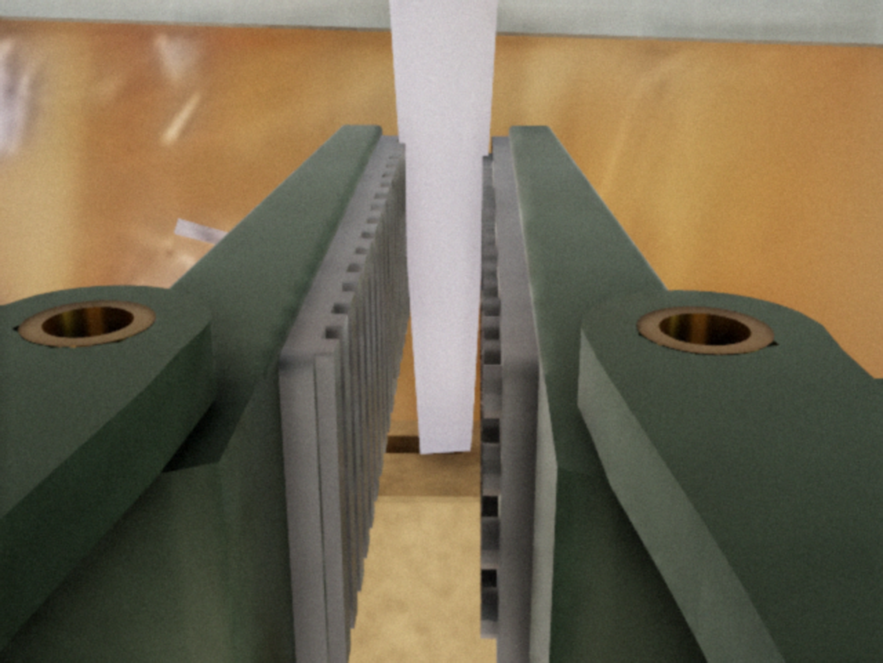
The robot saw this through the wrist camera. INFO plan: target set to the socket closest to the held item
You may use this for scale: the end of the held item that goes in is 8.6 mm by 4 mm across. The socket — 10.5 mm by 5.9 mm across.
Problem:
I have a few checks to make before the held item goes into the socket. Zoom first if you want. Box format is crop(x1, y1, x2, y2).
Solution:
crop(230, 180, 580, 530)
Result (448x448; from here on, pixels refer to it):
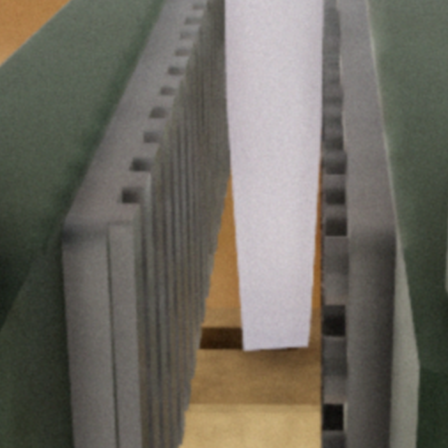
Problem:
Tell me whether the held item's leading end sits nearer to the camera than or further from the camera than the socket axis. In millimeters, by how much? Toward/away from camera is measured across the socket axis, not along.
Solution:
2.2 mm nearer
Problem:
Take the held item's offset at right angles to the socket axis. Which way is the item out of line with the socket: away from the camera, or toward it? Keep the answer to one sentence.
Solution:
It is out of line toward the camera.
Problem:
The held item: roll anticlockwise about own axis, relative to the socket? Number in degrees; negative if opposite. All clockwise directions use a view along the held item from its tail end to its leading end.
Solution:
-0.7
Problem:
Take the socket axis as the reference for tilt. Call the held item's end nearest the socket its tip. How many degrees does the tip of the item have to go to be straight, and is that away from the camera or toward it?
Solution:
4.1°, toward the camera
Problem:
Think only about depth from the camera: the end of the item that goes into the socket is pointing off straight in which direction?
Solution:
Away from the camera
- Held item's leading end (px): (276, 342)
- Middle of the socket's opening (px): (246, 338)
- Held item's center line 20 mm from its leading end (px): (274, 149)
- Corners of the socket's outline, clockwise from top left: (197, 327), (299, 327), (298, 350), (191, 350)
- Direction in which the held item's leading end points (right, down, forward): [0.01, 0.94, 0.35]
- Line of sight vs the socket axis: 67.3°
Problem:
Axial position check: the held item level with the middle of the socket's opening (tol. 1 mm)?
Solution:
Yes
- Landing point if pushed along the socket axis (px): (276, 346)
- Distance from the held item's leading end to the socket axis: 3.7 mm
